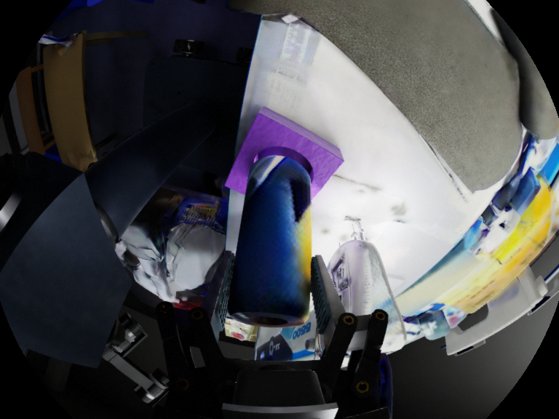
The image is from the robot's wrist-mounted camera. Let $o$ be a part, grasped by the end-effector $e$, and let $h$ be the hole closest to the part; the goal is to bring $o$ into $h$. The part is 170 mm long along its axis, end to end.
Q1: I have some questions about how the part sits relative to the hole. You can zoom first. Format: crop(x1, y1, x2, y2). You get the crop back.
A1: crop(130, 90, 440, 400)
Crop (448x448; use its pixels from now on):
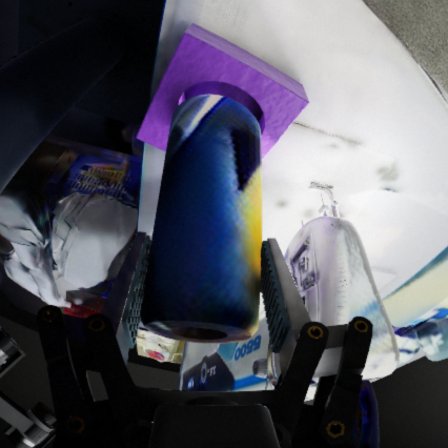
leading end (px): [216, 126]
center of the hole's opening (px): [221, 116]
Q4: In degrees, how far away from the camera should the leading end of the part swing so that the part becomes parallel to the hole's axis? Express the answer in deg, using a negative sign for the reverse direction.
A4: 3
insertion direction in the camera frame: [0.09, -0.65, 0.76]
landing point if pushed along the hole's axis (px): [217, 120]
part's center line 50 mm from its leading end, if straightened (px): [210, 162]
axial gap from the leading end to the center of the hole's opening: 0.97 cm
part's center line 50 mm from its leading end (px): [215, 166]
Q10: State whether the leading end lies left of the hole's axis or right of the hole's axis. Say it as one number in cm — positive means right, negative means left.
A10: -0.29
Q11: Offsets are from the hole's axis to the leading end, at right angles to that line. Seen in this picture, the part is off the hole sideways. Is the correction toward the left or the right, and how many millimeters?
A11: Toward the right, 2.9 mm
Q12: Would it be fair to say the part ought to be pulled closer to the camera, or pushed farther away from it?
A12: pulled
